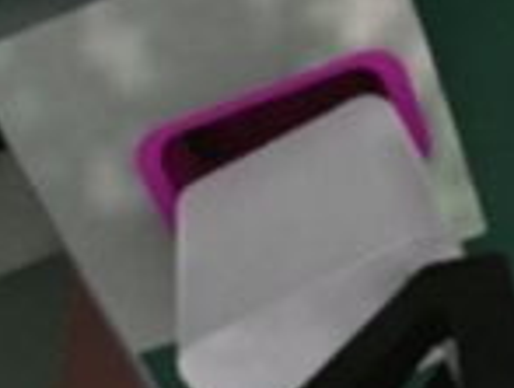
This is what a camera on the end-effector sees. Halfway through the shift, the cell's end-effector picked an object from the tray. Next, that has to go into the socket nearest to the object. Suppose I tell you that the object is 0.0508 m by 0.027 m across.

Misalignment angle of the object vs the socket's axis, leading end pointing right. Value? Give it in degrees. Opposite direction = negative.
0
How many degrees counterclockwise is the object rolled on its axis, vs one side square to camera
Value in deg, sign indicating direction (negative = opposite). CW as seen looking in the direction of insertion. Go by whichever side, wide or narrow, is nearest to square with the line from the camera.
18
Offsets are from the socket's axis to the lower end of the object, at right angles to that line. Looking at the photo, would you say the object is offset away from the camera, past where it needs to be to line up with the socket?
Yes
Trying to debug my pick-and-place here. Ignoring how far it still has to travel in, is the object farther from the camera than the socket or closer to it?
Farther
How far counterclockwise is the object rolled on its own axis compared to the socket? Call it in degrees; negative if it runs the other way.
8
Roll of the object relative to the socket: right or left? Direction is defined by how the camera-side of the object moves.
Left
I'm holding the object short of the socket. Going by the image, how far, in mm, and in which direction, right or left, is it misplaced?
2.2 mm, right
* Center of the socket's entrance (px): (285, 155)
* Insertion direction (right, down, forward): [-0.07, -0.37, 0.93]
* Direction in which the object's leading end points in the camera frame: [-0.08, -0.38, 0.92]
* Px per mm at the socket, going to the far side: 4.0
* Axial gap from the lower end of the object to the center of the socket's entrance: 7.2 mm
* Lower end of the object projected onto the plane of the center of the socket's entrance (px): (298, 172)
